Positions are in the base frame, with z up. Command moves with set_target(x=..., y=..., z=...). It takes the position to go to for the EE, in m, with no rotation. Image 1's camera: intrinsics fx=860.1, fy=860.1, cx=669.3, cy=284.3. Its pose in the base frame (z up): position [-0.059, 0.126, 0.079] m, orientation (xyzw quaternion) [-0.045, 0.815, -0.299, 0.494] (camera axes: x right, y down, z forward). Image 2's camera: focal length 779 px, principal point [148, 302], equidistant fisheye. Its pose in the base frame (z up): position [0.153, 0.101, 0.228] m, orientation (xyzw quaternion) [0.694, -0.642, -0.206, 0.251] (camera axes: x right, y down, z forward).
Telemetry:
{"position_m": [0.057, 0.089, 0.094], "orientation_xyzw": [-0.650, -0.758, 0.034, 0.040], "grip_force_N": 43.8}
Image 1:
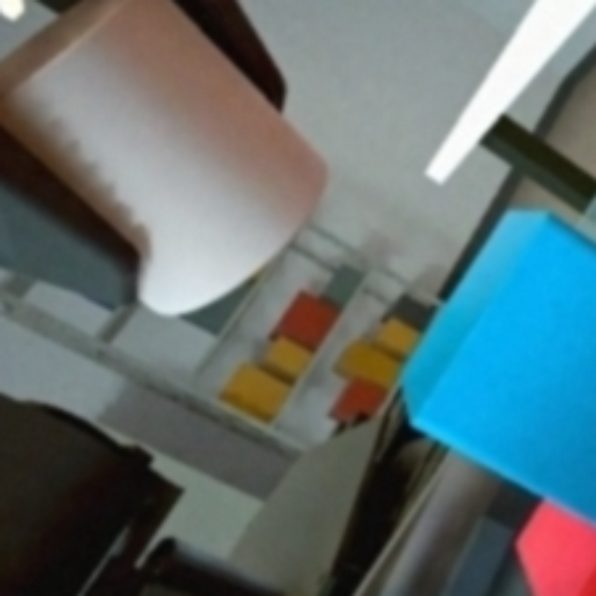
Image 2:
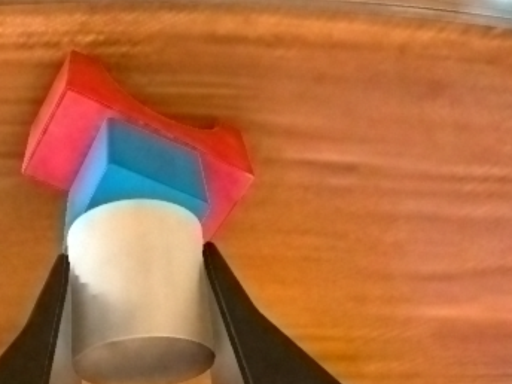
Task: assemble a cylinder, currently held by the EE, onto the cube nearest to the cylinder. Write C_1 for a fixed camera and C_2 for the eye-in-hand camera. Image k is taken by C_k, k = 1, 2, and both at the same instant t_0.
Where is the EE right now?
[0.057, 0.089, 0.094]

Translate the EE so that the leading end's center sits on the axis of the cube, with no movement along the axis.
set_target(x=0.041, y=0.087, z=0.094)

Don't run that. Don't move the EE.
set_target(x=0.057, y=0.089, z=0.094)
